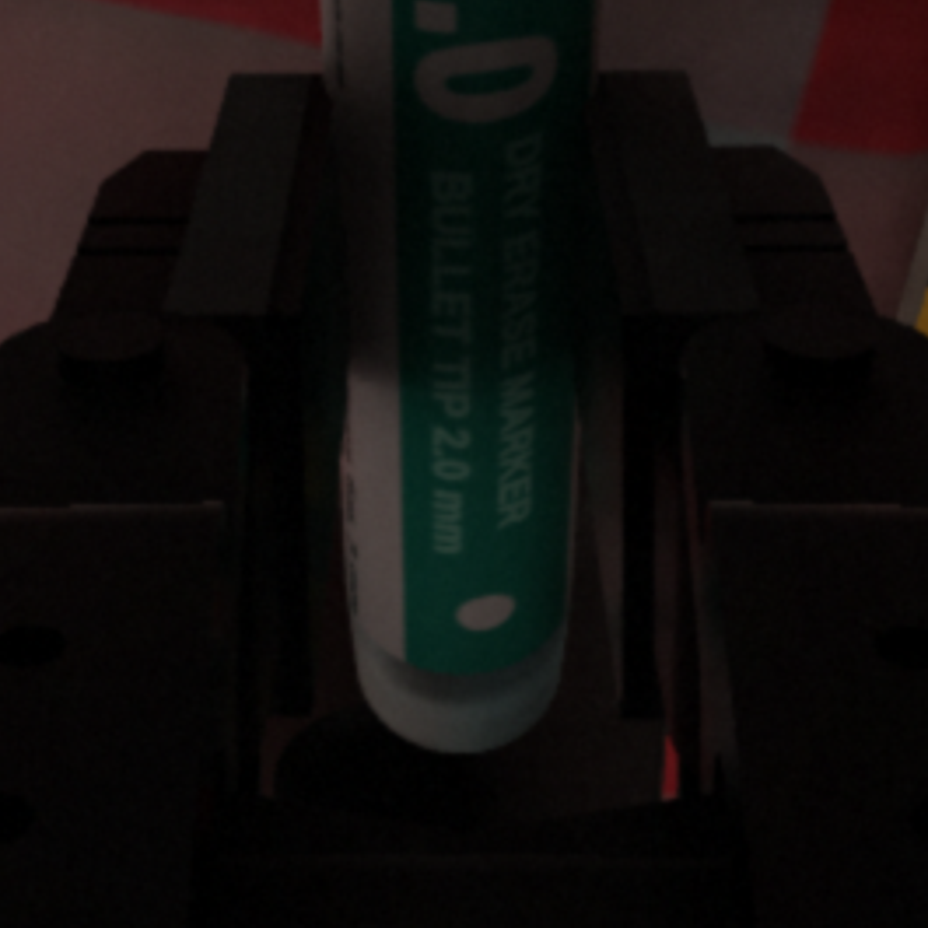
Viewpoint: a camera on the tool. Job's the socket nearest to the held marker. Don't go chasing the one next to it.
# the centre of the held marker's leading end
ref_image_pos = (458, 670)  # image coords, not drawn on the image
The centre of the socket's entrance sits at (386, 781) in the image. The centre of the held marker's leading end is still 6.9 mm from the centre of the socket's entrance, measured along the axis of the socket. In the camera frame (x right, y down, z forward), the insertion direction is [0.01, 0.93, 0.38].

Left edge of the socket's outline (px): (272, 778)
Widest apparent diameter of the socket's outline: 228 px
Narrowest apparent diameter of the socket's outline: 163 px
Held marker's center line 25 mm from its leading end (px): (459, 462)
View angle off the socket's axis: 48 degrees
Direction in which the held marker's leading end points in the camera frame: [0.03, 0.78, 0.63]
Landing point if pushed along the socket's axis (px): (457, 742)
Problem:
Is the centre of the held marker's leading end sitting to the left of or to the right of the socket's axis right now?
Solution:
Right
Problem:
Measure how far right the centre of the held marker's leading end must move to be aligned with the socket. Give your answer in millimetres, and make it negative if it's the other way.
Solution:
-5
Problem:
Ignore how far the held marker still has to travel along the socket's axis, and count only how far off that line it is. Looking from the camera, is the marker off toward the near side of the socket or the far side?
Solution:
Far side
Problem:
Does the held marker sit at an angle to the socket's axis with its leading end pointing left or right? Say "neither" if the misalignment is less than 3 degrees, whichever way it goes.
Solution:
neither
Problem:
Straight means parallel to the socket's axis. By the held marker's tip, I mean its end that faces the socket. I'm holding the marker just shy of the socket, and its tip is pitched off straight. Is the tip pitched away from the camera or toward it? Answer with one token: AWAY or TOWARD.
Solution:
AWAY
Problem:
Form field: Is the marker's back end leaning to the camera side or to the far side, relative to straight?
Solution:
The back end leans 17° to the camera side.
